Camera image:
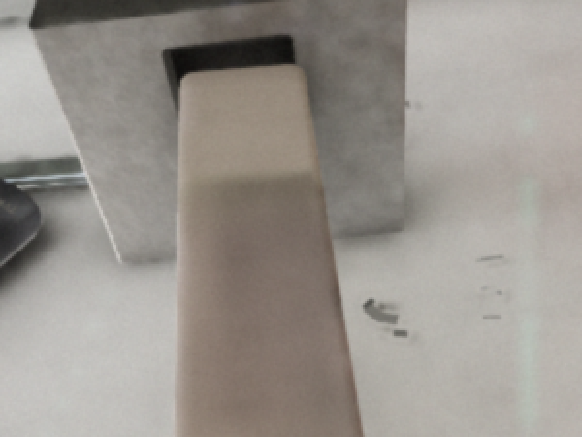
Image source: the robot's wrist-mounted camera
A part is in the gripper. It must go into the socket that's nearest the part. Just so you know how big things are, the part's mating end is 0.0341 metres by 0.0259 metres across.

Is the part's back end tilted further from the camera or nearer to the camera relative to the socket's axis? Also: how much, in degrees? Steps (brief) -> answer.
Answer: Leading end at [245, 104]
50 mm back along its center line: [251, 226]
If it were straight, that would be at [250, 230]
The difference has a component of 3.6 px nearer to the camera
At about 2.88 px/mm, that's 3.6 / 2.88 = 1.2 mm
Its back end leans asin(1.2 / 50) = 1° that way, so its leading end points further from the camera
Final answer: Nearer, 1°
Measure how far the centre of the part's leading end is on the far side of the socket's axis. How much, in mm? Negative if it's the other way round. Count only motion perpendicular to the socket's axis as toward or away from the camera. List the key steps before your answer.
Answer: Leading end at [245, 104], socket at [233, 84]
Gap along the axis ≈ 4.0 mm
Pushed straight in, it lands at [245, 96]
Its miss has a component of 12.2 px further from the camera
Scale that way ≈ 2.91 px/mm
Offset = 12.2 / 2.91 = 4.2 mm
Final answer: 4.2
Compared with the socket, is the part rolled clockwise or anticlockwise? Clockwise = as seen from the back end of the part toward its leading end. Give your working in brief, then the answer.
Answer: Across its leading end, its midline runs from [189, 109] to [301, 100]
Matched to the socket, that would run from [190, 111] to [301, 97]
So it's rolled about 3° clockwise
Final answer: Clockwise
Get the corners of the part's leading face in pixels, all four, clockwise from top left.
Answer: [183, 70], [300, 60], [303, 136], [195, 144]
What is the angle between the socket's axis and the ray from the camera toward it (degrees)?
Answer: 35°
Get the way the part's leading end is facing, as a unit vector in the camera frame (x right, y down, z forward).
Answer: [-0.07, -0.74, 0.67]
